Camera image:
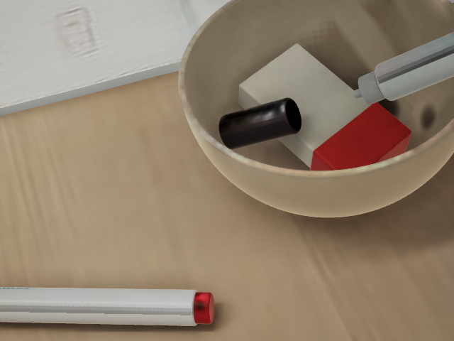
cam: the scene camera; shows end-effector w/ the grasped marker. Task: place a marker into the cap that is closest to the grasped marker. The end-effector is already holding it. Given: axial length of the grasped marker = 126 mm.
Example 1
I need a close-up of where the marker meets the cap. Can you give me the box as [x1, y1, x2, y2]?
[244, 10, 454, 220]
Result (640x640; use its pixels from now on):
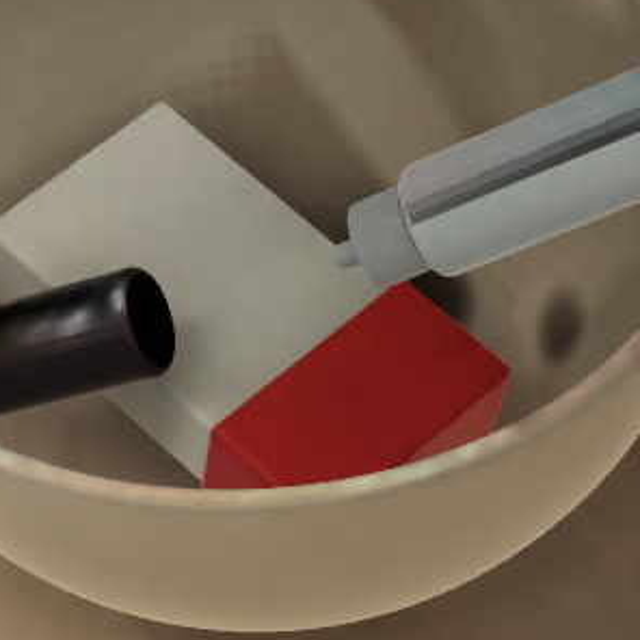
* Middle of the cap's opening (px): [151, 320]
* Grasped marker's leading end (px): [334, 260]
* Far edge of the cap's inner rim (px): [170, 314]
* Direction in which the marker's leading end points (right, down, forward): [-0.79, 0.32, 0.52]
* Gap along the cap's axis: 25 mm
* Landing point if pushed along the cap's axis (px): [162, 306]
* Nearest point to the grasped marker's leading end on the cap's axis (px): [325, 274]

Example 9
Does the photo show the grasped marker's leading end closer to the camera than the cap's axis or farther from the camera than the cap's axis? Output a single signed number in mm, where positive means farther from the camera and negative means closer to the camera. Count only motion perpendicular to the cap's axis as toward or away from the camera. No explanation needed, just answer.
4

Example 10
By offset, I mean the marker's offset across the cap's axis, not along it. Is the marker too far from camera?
Yes

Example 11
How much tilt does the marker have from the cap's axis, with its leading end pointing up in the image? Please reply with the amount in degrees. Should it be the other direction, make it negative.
-7

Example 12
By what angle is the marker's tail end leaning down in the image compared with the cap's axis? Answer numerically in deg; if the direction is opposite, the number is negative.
-7

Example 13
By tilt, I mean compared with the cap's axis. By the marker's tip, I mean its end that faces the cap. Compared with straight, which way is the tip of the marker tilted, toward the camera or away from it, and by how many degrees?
Away from the camera, 2°
